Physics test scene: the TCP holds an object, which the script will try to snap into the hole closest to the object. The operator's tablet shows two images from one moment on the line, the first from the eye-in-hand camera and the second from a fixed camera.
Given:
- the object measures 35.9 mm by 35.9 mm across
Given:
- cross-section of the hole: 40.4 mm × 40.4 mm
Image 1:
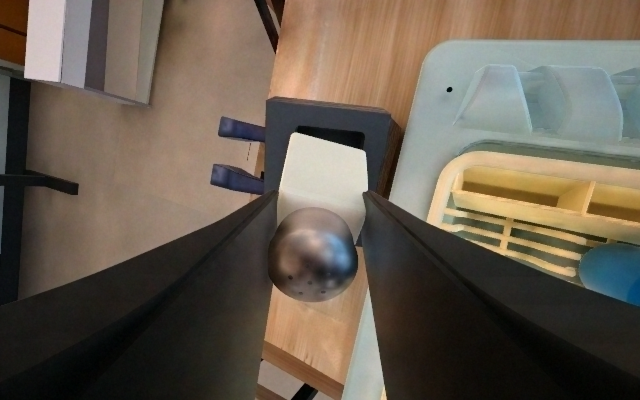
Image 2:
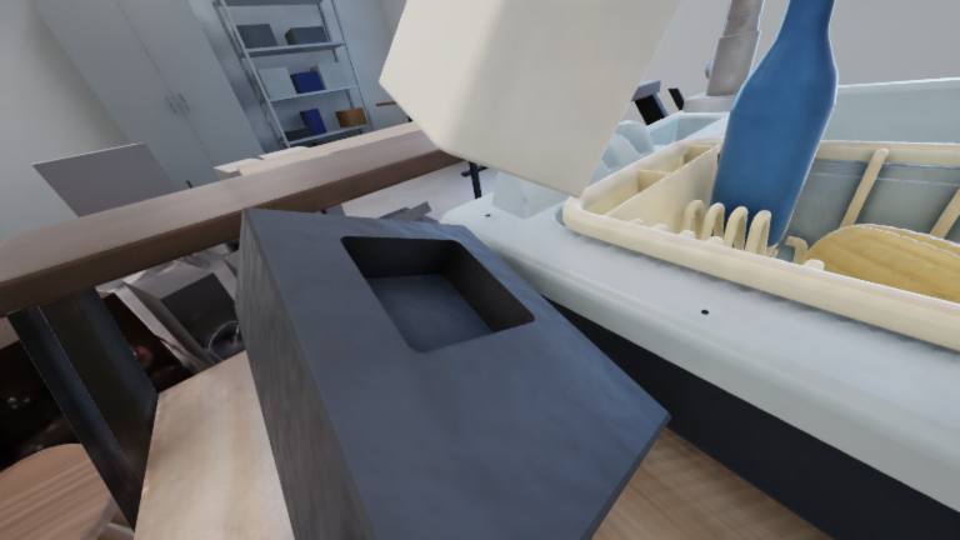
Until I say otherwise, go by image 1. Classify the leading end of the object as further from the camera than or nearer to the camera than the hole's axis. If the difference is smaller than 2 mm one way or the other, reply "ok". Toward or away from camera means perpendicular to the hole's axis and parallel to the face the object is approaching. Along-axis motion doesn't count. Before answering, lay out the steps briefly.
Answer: Image 1: leading end at (320, 175), hole at (326, 162)
Image 2: leading end at (478, 144), hole at (442, 279)
Let g be the gap along the axis, d the offset away from image 1's camera, and s the offset to the right in image 1
s ≈ -3.2 mm
In image 1 it looks 6.3 mm out along the axis: 0.28 g + 0.96 d + 0.03 s = 6.3
In image 2 it looks 29.3 mm out along the axis: 0.86 g - 0.33 d + 0.39 s = 29.3
Solving: g = 34.2 mm, d = -3.3 mm
Answer: Nearer
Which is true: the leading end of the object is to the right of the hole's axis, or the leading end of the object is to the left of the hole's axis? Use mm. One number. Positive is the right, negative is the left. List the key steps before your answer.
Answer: Leading end at (320, 175), hole at (326, 162)
Gap along the axis ≈ 34.2 mm
Pushed straight in, it lands at (321, 156)
Its miss has a component of 5.3 px to the left
Scale that way ≈ 1.68 px/mm
Offset = 5.3 / 1.68 = 3.2 mm
Answer: -3.2
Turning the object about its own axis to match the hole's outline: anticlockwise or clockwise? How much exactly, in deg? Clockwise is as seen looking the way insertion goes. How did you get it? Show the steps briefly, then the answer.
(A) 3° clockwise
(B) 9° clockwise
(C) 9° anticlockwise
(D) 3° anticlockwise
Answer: Across its leading end, its midline runs from (284, 166) to (355, 184)
Matched to the hole, that would run from (283, 171) to (356, 179)
So it's rolled about 9° clockwise
Answer: C
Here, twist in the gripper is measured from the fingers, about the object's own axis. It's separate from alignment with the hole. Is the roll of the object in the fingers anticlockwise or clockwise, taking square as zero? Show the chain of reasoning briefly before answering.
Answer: Across its leading end, its midline runs from (284, 166) to (355, 184)
Square in the fingers, that would run from (283, 175) to (357, 176)
So it's rolled about 14° clockwise
Answer: Clockwise
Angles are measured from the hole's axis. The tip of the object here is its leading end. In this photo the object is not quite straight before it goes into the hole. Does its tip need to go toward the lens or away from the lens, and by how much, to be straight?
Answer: Away from the lens, 2°
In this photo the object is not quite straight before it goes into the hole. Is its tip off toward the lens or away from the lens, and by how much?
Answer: Toward the lens, 2°
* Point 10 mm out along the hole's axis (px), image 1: (326, 167)
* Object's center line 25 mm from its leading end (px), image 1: (318, 197)
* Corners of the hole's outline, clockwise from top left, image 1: (295, 124), (365, 132), (355, 196), (291, 190)
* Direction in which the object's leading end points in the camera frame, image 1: [0.04, -0.43, 0.90]
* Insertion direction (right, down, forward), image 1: [0.03, -0.40, 0.92]
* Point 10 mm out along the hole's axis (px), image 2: (456, 248)
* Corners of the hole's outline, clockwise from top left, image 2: (336, 235), (457, 240), (538, 320), (414, 355)
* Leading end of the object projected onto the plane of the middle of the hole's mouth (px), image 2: (425, 273)
